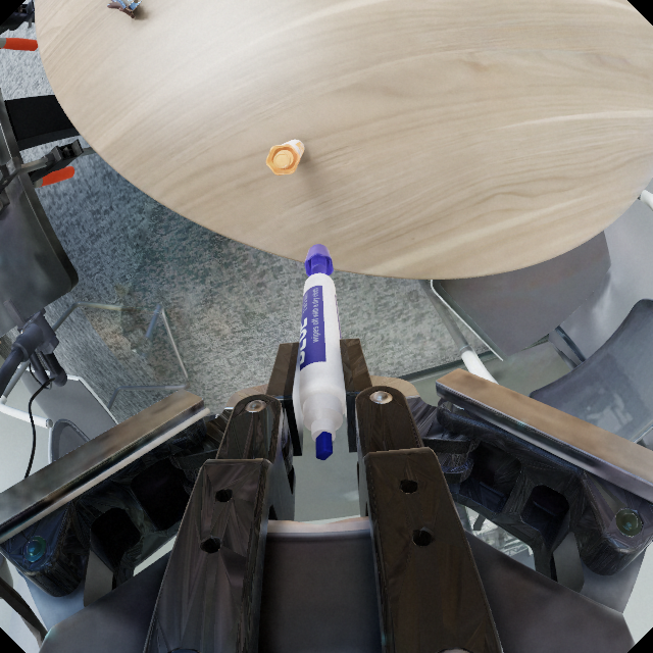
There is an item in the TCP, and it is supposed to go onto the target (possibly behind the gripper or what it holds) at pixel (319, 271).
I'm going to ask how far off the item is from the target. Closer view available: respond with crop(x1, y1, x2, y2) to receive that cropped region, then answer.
crop(260, 240, 370, 350)
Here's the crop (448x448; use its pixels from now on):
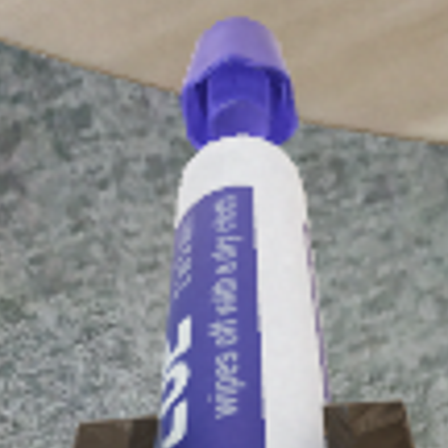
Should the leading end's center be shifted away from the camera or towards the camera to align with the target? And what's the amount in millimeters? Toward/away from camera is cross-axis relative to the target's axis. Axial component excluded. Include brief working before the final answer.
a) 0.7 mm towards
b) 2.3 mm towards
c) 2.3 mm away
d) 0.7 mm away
Leading end at (240, 191), target at (239, 127)
Gap along the axis ≈ 24.8 mm
Pushed straight on, it lands at (238, 114)
Its miss has a component of 12.8 px towards the camera
Scale that way ≈ 5.68 px/mm
Offset = 12.8 / 5.68 = 2.3 mm
=> c
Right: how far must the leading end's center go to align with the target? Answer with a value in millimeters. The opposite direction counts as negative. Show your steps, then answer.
Leading end at (240, 191), target at (239, 127)
Gap along the axis ≈ 24.8 mm
Pushed straight on, it lands at (238, 114)
Its miss has a component of 1.1 px left
Scale that way ≈ 6.35 px/mm
Offset = 1.1 / 6.35 = 0.2 mm
=> 0.2
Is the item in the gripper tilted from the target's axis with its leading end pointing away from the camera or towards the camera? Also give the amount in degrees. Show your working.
If it were straight, the item would be seen about 29° from end-on
It's seen about 24° from end-on
Its tail end leans 29 - 24 = 5° towards the camera, so its leading end points away from the camera
=> 5° away
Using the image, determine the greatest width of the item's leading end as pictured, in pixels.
122
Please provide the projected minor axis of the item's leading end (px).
110
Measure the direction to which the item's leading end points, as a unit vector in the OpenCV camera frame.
[-0.03, -0.52, 0.85]
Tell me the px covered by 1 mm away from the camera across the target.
5.6
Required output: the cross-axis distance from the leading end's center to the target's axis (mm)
2.3
